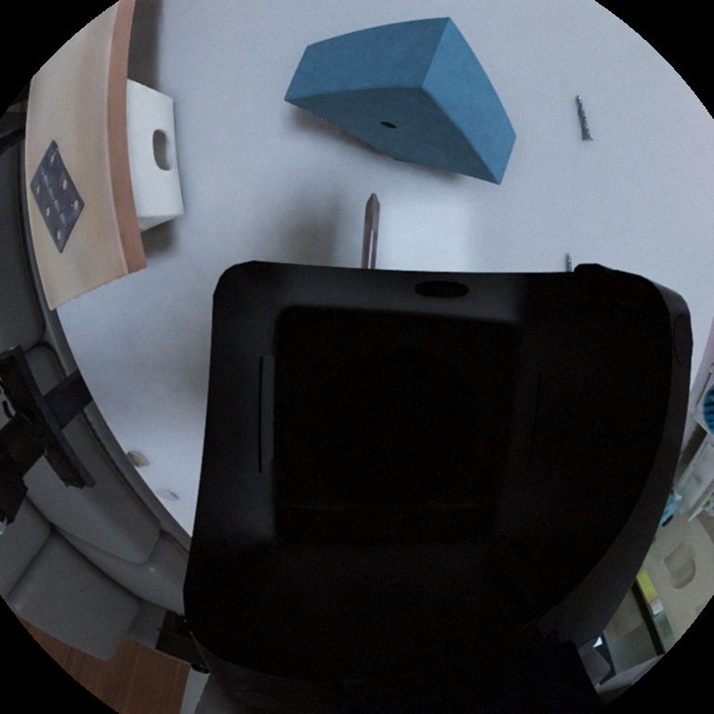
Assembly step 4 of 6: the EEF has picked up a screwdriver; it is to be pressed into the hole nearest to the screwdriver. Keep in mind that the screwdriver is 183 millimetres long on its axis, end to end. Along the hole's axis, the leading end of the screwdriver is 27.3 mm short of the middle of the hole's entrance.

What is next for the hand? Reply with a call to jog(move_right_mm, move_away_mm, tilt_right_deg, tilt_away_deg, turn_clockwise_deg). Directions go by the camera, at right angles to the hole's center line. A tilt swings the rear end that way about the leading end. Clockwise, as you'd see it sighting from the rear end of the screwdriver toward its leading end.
jog(-3.3, 4.5, -13, 8, 0)

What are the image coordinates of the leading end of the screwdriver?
(374, 193)

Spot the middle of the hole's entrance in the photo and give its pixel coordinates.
(388, 124)

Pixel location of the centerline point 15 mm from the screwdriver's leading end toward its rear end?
(370, 235)

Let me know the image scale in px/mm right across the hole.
2.8

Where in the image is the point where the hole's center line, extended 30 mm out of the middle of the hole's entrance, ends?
(362, 198)

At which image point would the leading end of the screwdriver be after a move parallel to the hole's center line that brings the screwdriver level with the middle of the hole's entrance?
(398, 124)

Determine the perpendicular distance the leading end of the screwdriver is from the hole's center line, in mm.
5.6
